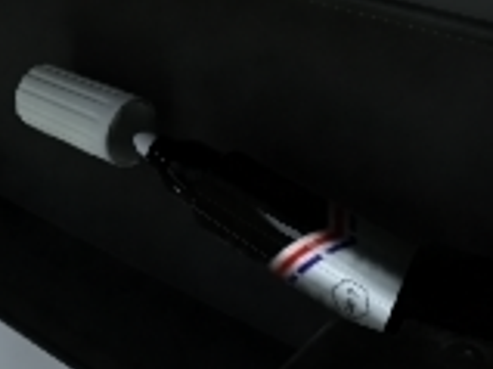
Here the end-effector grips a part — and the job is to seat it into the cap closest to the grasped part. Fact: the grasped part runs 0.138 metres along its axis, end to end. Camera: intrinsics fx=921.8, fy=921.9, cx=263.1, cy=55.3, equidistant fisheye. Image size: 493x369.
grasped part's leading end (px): [135, 136]
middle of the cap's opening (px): [133, 132]
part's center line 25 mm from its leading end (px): [238, 199]
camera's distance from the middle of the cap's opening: 17.3 cm
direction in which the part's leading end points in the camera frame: [-0.77, -0.38, 0.51]
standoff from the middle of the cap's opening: 2.3 mm
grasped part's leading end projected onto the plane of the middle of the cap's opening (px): [127, 133]
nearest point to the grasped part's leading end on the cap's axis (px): [142, 136]

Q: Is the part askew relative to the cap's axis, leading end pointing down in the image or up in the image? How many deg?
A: 7.8° up

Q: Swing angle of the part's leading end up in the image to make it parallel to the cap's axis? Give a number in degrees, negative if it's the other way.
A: -7.8

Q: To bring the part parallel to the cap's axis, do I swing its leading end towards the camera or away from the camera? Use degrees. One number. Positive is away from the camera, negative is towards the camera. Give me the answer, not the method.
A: 4.5

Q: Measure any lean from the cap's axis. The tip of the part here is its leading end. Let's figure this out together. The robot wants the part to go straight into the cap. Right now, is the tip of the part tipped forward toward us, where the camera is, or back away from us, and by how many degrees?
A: Forward toward us, 4.5 degrees.

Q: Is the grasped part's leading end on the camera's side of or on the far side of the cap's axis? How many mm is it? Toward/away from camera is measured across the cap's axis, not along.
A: 1.7 mm to the camera's side

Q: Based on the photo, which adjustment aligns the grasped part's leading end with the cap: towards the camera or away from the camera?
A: away
